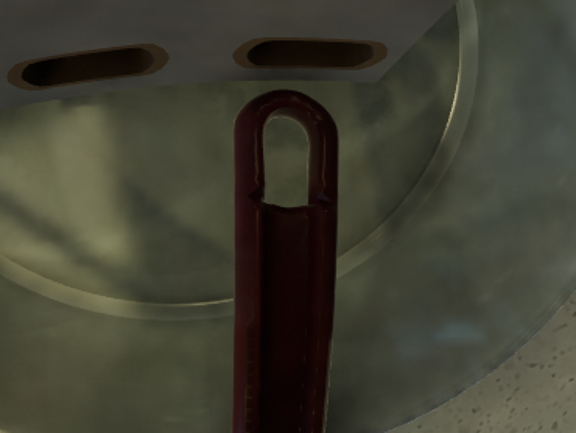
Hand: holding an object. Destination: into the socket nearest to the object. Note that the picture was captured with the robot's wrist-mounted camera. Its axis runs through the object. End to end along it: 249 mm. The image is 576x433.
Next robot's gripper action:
Tilt the object's back end 8 deg to the right and 3 deg toward the viewer, pivoting on its leading end. Shift the object 5.7 mm to the right and 10.5 mm toward the viewer. Then slide it straight in.

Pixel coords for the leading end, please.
(286, 90)

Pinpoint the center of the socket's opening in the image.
(311, 54)

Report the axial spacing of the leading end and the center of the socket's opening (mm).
3.0

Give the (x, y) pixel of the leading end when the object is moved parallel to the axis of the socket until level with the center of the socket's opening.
(283, 77)
